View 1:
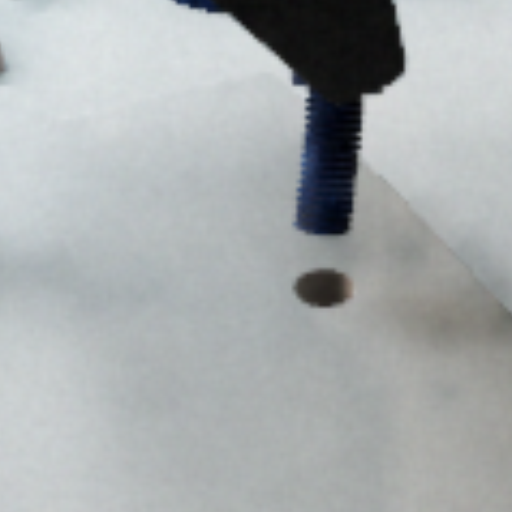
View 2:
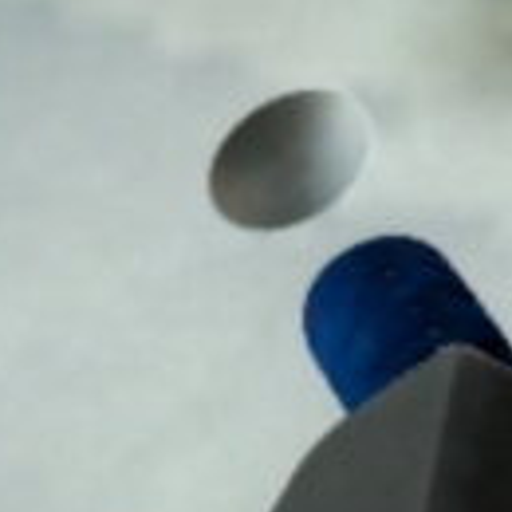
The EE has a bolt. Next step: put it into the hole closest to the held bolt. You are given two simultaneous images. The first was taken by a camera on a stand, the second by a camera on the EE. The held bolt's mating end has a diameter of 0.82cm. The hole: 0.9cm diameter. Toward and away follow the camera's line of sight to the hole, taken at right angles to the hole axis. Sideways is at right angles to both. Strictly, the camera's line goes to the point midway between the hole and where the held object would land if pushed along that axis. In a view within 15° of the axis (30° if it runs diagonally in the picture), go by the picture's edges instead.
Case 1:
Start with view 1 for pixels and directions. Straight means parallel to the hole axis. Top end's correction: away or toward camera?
toward
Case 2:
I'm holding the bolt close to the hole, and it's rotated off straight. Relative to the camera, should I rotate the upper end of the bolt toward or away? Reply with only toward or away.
toward
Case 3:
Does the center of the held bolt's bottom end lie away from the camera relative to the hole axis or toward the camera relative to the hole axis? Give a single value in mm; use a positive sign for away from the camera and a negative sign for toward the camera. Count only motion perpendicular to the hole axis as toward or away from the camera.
-0.2
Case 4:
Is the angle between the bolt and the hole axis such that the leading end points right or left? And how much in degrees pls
7 degrees left
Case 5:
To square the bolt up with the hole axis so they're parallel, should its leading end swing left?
No
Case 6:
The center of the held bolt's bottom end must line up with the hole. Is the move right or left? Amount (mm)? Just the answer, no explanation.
0.4 mm right
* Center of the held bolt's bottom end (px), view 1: [322, 227]
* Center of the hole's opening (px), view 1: [324, 287]
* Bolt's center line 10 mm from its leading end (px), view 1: [329, 160]
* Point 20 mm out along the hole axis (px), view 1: [323, 173]
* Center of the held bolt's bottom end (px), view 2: [378, 305]
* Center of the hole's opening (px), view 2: [292, 162]
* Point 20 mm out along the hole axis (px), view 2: [459, 422]
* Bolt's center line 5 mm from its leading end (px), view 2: [407, 349]
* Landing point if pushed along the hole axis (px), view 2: [290, 168]
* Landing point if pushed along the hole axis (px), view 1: [322, 288]
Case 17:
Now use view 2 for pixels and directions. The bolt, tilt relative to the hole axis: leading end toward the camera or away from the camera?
Away
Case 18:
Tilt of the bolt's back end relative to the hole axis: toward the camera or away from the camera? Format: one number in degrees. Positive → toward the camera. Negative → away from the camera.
+20
